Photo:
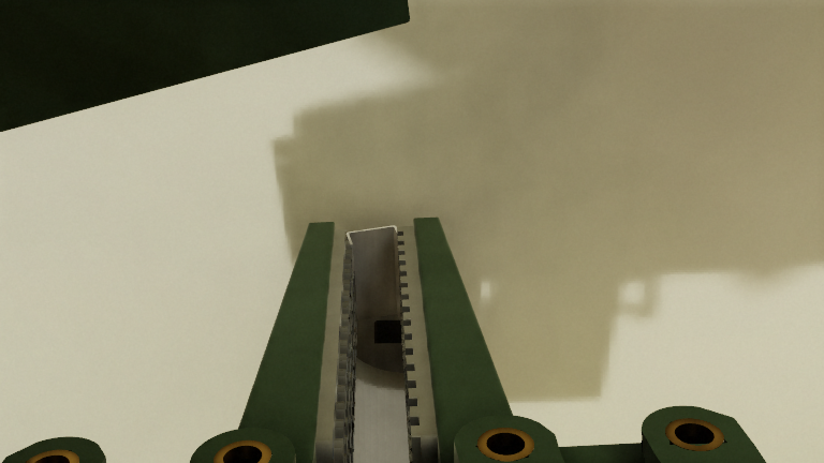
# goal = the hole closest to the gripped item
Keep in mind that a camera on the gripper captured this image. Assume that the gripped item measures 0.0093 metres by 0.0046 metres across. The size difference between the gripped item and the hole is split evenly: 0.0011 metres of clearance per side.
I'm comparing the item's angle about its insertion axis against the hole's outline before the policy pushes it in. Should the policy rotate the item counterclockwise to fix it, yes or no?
No.

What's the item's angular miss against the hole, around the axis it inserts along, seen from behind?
12 degrees counterclockwise

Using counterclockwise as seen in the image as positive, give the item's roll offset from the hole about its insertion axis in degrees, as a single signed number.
12

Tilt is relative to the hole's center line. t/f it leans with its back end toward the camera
false

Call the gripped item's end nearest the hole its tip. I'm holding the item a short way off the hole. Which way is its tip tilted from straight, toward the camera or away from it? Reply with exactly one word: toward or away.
toward

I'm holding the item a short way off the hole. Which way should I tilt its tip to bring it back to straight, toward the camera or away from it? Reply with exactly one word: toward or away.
away

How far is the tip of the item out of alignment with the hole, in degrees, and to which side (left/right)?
2 degrees, right

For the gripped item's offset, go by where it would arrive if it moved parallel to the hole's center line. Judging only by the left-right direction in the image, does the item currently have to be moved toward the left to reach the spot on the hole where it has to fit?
No

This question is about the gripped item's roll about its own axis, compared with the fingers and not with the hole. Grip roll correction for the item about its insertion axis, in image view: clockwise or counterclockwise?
clockwise

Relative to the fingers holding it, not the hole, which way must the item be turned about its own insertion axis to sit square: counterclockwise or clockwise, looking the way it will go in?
Clockwise

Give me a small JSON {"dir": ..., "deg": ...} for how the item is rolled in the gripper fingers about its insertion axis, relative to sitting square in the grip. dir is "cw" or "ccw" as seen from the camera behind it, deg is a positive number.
{"dir": "ccw", "deg": 11}
